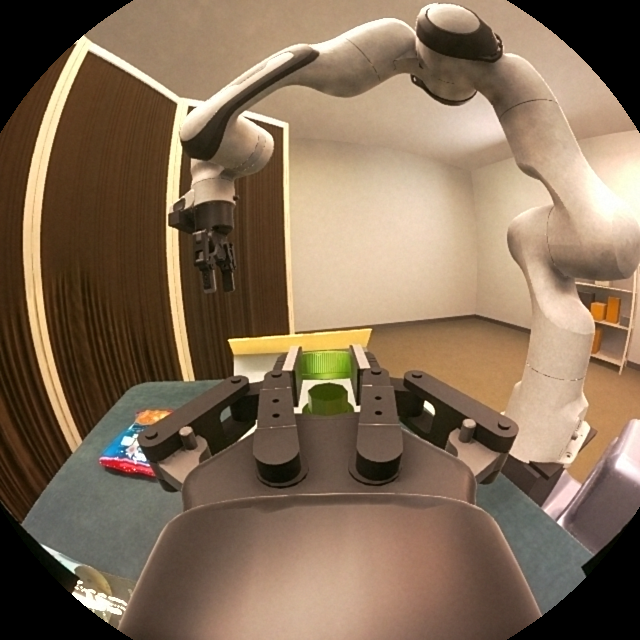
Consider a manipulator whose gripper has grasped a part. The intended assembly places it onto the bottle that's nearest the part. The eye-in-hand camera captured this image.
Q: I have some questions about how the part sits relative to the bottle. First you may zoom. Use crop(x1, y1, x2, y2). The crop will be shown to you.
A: crop(270, 320, 370, 420)
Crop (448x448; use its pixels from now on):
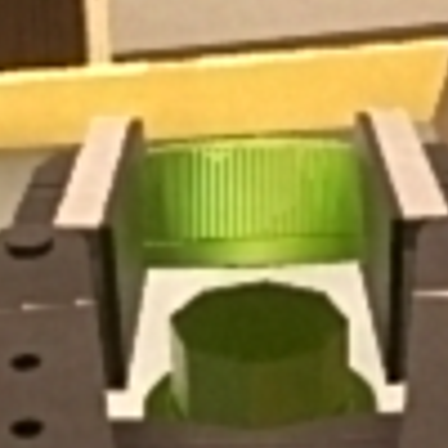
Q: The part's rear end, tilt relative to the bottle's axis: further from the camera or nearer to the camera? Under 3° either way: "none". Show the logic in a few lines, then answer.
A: If it were straight, the part would be seen about 65° from end-on
It's seen about 91° from end-on
Its rear end leans 91 - 65 = 26° further from the camera, so its bottom points nearer to the camera
So: further
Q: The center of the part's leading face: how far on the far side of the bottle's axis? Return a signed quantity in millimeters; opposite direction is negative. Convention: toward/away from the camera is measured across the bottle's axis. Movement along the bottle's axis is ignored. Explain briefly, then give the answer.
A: Bottom at (253, 266), bottle at (258, 318)
Gap along the axis ≈ 8.0 mm
Pushed straight on, it lands at (254, 318)
Its miss has a component of 0.3 px further from the camera
Scale that way ≈ 3.39 px/mm
Offset = 0.3 / 3.39 = 0.1 mm
So: +0.1
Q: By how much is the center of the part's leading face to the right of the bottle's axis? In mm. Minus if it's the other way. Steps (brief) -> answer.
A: Bottom at (253, 266), bottle at (258, 318)
Gap along the axis ≈ 8.0 mm
Pushed straight on, it lands at (254, 318)
Its miss has a component of 3.6 px to the left
Scale that way ≈ 7.31 px/mm
Offset = 3.6 / 7.31 = 0.5 mm
So: -0.5
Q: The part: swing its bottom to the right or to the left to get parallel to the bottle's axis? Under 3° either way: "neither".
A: neither
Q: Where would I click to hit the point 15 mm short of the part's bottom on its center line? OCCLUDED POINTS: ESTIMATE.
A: (249, 156)
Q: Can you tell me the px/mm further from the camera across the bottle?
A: 3.4
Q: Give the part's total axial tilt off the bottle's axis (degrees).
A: 26°
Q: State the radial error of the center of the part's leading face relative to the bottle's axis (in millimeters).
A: 0.5 mm
